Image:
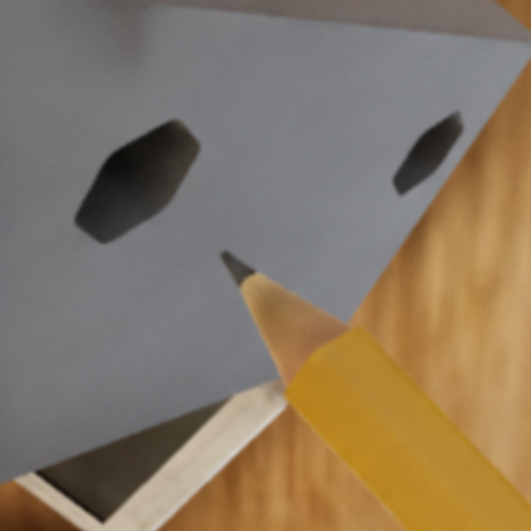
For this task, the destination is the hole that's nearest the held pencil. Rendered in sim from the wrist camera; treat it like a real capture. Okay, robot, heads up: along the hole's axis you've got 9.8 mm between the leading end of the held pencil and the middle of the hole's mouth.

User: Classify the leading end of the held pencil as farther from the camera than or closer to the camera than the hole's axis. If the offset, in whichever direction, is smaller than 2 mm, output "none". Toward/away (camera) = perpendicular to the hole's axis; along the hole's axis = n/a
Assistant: closer
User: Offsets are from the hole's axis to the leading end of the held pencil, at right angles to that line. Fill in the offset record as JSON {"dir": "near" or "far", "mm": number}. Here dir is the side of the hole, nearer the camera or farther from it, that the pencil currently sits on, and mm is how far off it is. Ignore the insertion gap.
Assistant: {"dir": "near", "mm": 3.9}
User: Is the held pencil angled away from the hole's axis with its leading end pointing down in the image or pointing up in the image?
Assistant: up
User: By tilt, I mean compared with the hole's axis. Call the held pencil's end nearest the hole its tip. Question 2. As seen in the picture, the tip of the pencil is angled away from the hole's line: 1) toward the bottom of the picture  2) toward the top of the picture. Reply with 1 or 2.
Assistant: 2
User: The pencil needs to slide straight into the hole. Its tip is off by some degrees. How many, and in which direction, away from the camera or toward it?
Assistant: 7 degrees, away from the camera.
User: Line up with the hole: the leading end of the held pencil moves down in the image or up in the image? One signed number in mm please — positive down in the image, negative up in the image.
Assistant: 0.2
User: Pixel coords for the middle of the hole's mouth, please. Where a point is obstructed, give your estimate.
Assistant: (139, 182)
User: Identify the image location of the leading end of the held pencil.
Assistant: (222, 252)
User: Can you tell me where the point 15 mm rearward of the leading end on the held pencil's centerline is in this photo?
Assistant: (359, 399)
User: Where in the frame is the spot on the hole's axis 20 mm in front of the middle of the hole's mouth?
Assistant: (336, 358)
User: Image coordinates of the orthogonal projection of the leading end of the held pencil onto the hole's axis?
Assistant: (235, 268)
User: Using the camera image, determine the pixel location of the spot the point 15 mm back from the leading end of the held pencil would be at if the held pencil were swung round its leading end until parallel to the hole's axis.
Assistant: (377, 391)
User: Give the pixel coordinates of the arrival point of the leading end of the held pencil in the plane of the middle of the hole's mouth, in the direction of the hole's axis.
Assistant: (122, 163)
